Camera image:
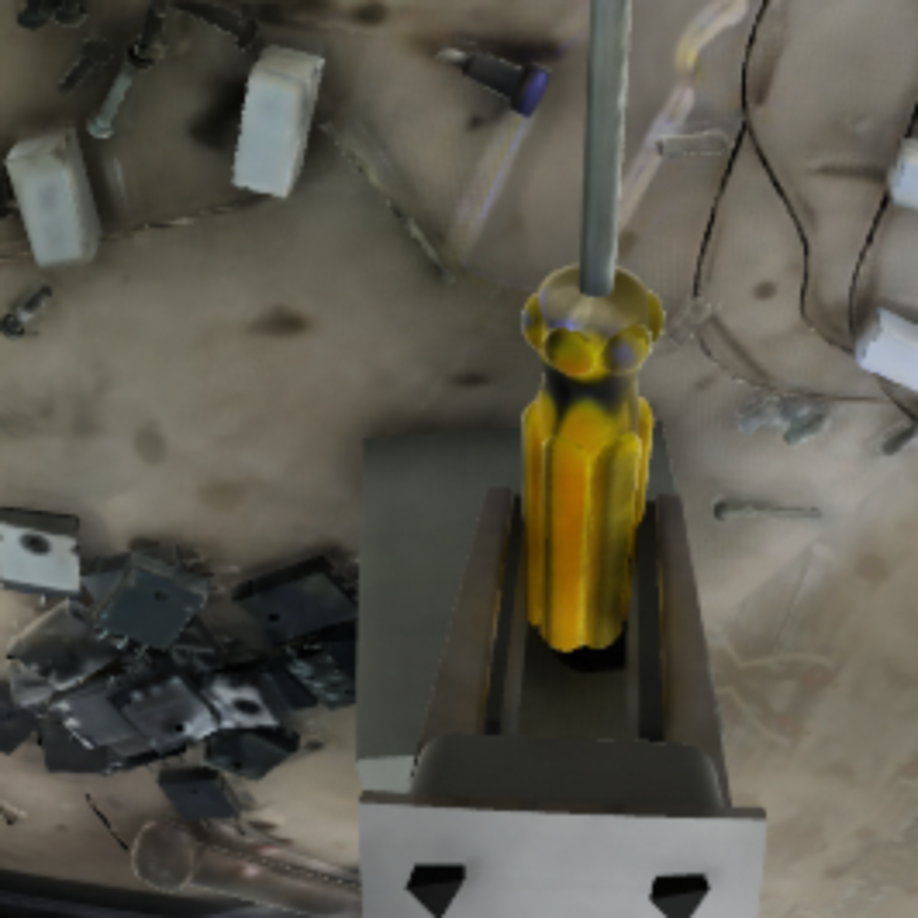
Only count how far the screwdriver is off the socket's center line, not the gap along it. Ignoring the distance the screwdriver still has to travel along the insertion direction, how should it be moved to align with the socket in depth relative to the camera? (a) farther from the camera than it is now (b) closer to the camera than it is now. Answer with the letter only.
a
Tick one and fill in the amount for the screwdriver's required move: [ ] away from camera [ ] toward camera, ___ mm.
Away from camera, 6 mm
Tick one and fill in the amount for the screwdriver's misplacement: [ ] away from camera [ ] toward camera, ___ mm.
Toward camera, 6 mm
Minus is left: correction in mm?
4 mm
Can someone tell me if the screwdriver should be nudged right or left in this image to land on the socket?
It should be nudged right.
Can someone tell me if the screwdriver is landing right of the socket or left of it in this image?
It's landing left of it.
